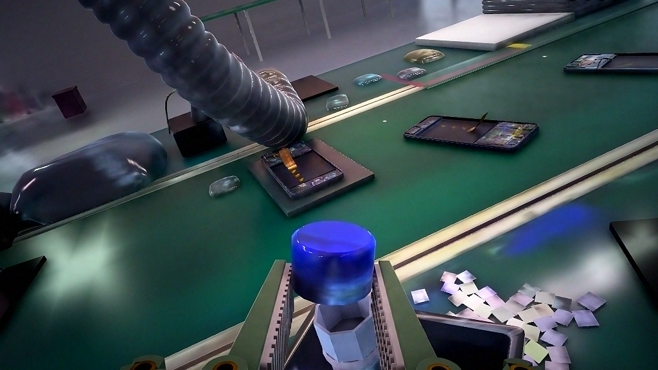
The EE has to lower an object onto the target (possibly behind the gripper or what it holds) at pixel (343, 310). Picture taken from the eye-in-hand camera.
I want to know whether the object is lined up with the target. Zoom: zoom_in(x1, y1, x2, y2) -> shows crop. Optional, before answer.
zoom_in(240, 200, 410, 370)
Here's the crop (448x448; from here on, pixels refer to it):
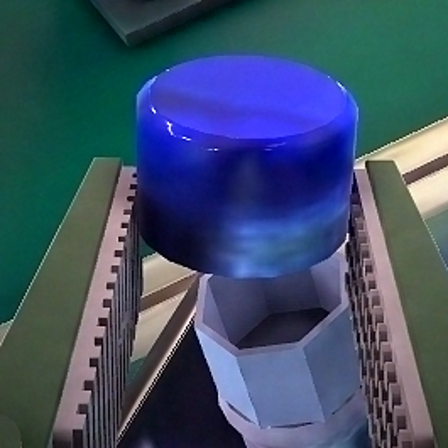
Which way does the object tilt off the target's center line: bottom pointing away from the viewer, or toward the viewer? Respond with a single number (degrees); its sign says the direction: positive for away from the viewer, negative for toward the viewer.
-7
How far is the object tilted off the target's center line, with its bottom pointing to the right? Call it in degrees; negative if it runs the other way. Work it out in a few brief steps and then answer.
Bottom at [242, 216]
20 mm back along its center line: [246, 102]
If it were straight, that would be at [210, 117]
The difference has a component of 39.6 px to the right
At about 6.52 px/mm, that's 39.6 / 6.52 = 6.1 mm
Its rear end leans asin(6.1 / 20) = 18° that way, so its bottom points to the left
=> -18
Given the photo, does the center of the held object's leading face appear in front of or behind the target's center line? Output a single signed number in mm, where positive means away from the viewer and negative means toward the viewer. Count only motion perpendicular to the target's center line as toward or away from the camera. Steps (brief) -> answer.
Bottom at [242, 216], target at [271, 291]
Gap along the axis ≈ 21.1 mm
Pushed straight on, it lands at [272, 310]
Its miss has a component of 18.5 px toward the viewer
Scale that way ≈ 4.21 px/mm
Offset = 18.5 / 4.21 = 4.4 mm
=> -4.4
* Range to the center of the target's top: 20.1 cm
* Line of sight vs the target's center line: 47 deg
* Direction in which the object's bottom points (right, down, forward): [-0.03, 0.95, 0.31]
